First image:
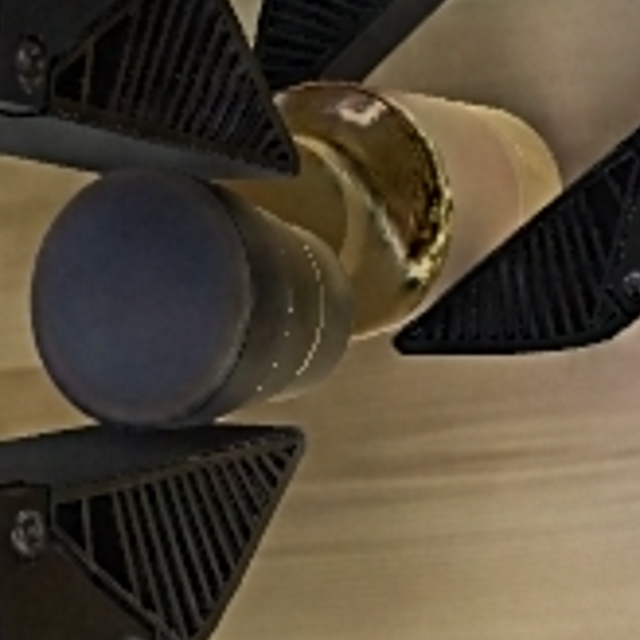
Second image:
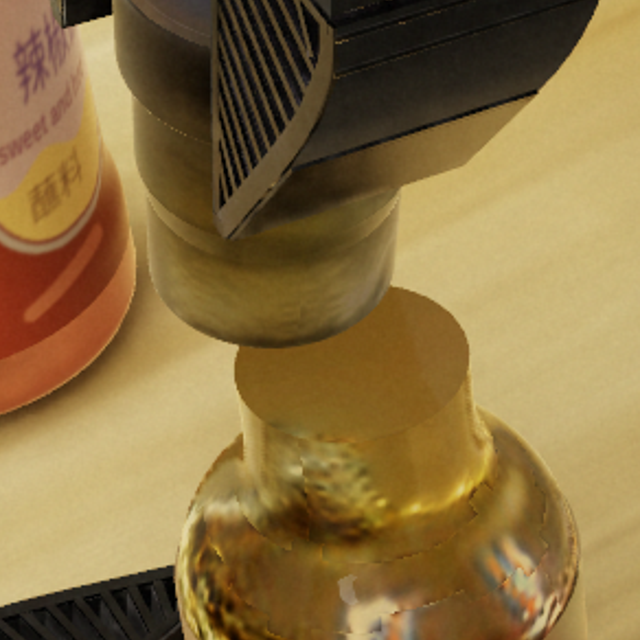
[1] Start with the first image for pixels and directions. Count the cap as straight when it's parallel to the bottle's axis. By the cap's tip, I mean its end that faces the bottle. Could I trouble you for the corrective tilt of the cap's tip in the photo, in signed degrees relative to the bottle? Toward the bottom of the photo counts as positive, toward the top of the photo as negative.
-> -7.7°
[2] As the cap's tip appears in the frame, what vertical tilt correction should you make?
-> Tip tilted up
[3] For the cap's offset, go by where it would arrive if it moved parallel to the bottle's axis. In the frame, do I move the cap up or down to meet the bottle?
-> up
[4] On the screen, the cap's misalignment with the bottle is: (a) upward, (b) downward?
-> (b) downward
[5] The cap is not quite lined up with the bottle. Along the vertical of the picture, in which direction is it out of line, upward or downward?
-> Downward
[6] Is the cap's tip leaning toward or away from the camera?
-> It's leaning toward the camera.
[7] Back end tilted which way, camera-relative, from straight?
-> Away from the camera.
